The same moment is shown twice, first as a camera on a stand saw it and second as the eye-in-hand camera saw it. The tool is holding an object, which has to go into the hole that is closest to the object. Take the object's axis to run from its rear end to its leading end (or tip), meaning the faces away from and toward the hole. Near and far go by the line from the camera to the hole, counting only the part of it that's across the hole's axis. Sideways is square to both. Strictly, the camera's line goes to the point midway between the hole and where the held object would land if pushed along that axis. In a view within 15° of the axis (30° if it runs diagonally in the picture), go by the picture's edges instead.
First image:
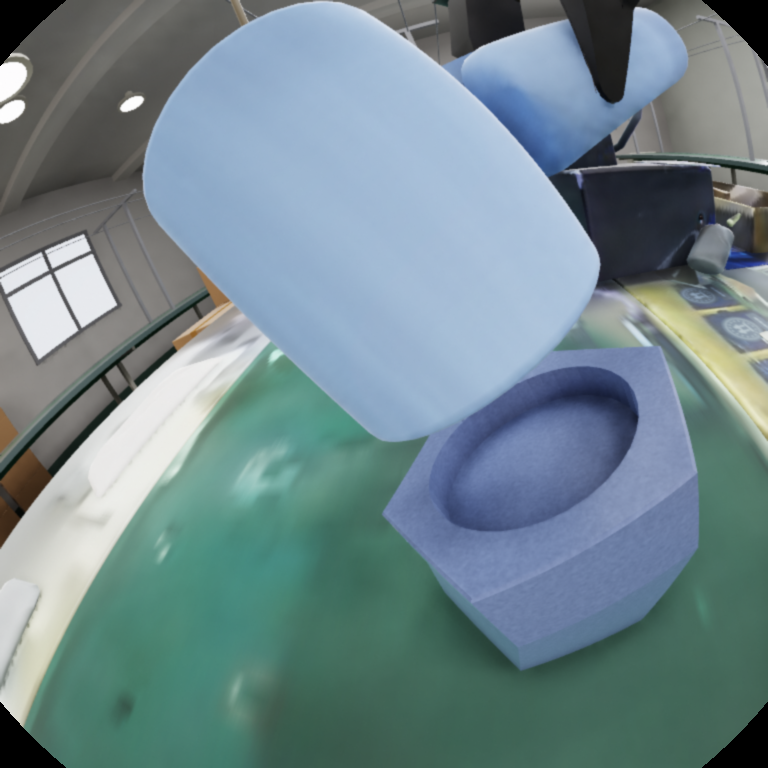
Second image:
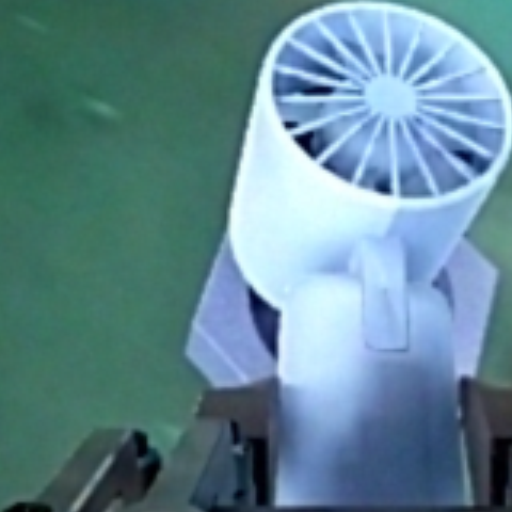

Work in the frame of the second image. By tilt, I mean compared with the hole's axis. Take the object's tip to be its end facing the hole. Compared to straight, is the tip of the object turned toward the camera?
Yes
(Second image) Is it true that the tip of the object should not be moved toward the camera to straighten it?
Yes
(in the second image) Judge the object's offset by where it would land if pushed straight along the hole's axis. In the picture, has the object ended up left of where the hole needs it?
Yes
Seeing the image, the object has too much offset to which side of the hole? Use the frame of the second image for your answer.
The left
